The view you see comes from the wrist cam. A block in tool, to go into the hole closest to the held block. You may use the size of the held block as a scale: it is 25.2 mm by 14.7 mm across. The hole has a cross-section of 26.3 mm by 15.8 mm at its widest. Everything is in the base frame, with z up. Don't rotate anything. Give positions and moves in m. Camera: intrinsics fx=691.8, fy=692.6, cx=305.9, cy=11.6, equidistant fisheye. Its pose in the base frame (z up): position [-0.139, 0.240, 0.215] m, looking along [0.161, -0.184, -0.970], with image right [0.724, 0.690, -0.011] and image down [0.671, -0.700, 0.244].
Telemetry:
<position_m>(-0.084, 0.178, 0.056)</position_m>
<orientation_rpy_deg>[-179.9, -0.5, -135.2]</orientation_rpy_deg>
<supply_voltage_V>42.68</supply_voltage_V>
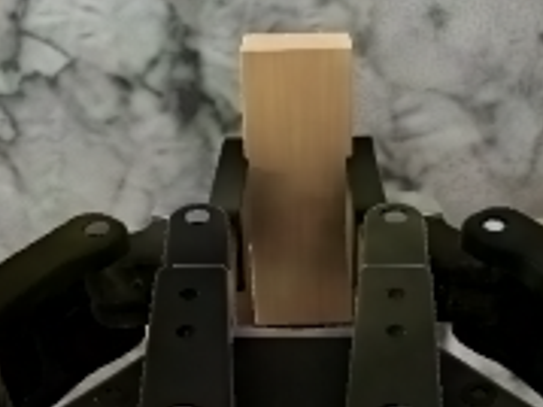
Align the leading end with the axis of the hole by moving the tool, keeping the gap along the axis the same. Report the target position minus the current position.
(0.000, 0.000, 0.009)
